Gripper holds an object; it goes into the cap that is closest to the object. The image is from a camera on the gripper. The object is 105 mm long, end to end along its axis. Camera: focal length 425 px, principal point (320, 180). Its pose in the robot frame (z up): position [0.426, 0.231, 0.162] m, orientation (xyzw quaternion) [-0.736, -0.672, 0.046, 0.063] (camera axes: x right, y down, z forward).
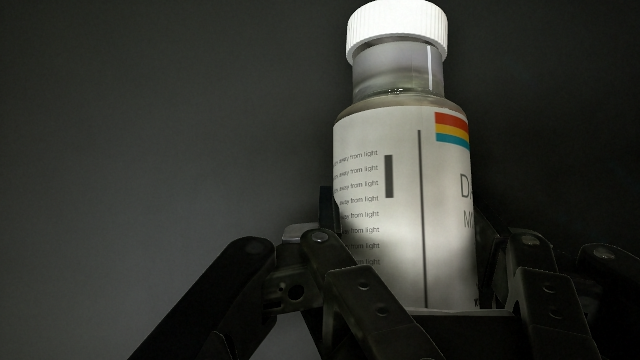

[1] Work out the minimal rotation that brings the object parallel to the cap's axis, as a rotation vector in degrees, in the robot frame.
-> [0, 2, -3]
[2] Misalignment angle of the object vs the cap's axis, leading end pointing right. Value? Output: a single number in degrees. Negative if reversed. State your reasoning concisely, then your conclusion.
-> Leading end at (396, 63)
50 mm back along its center line: (400, 188)
If it were straight, that would be at (392, 188)
The difference has a component of 7.8 px right
At about 2.71 px/mm, that's 7.8 / 2.71 = 2.9 mm
Its tail end leans asin(2.9 / 50) = 3° that way, so its leading end points left
Answer: -3
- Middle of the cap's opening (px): (395, 57)
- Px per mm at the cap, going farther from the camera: 1.1
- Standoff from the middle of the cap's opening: 3.4 mm
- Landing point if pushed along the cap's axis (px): (396, 55)
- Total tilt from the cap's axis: 3°
